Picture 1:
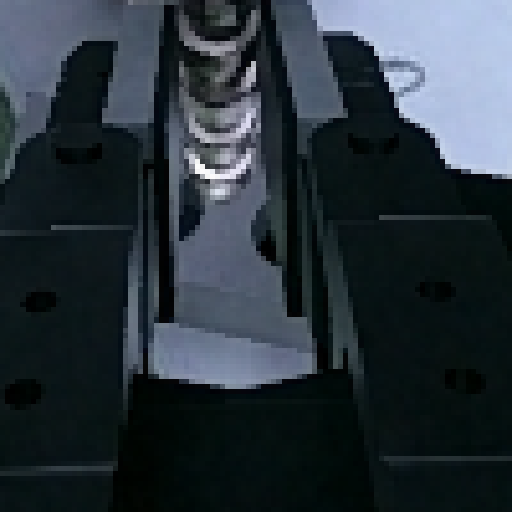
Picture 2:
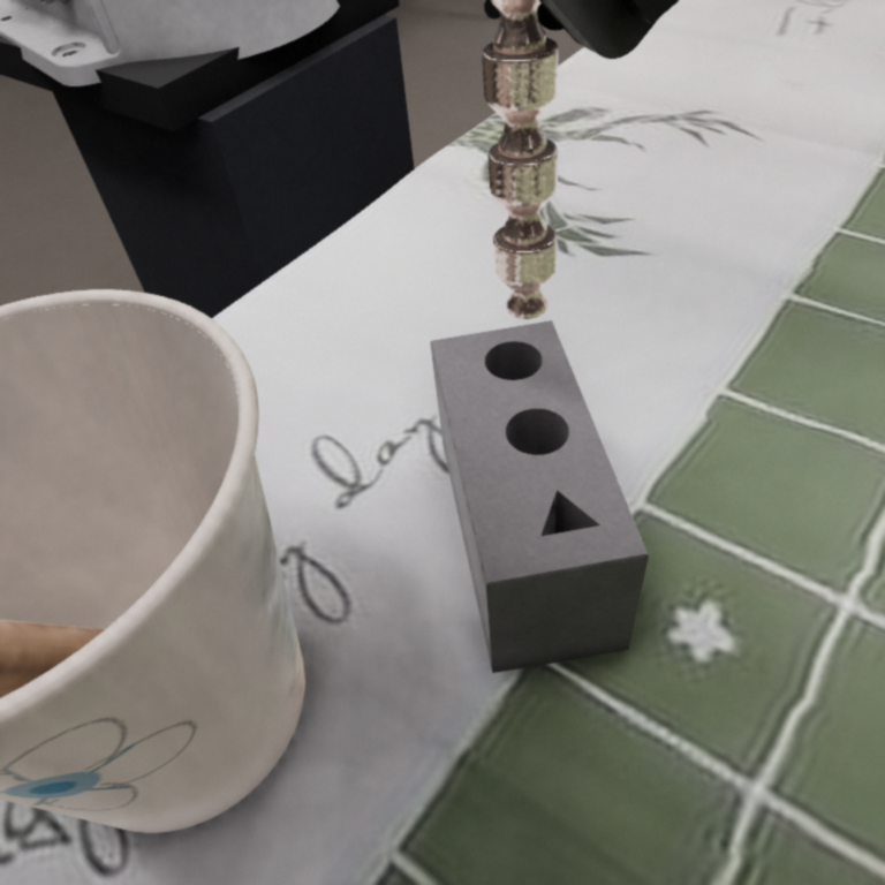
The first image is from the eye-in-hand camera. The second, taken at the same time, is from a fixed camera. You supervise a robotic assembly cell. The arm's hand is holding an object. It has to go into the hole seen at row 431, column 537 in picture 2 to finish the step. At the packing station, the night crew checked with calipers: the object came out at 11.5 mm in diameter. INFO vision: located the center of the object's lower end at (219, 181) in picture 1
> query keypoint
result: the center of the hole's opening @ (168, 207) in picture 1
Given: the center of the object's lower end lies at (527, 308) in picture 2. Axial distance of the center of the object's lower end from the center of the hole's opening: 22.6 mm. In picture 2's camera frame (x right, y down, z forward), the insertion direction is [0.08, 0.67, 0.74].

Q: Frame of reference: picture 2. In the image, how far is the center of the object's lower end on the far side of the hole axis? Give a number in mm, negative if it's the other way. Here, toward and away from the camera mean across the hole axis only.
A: 11.6
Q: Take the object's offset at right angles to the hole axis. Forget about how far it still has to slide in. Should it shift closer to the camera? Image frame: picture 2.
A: Yes
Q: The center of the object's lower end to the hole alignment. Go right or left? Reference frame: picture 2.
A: Right
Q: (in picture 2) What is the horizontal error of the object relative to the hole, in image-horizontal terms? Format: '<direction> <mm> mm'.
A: left 2.2 mm
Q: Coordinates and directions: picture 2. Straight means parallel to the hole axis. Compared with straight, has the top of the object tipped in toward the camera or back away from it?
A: It has tipped 4.0 degrees back away from the camera.
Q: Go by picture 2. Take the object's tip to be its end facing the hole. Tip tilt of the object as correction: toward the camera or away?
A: As correction, the tip should be tilted 4.0° away from the camera.
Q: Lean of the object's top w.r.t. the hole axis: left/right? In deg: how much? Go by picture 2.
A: Left, 1.4°
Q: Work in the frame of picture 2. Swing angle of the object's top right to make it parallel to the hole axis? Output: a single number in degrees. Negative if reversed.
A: 1.4
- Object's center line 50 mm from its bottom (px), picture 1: (218, 59)
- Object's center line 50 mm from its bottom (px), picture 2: (519, 27)
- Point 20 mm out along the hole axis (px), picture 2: (538, 358)
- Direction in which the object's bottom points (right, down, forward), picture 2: [0.10, 0.72, 0.69]
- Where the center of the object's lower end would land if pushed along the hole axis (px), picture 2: (527, 391)
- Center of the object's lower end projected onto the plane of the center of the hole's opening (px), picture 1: (229, 223)
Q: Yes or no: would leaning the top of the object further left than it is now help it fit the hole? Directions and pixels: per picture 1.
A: yes
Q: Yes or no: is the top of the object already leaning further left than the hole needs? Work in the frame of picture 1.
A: no
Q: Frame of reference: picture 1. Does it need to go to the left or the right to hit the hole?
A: left
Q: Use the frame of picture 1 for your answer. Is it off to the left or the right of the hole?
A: right
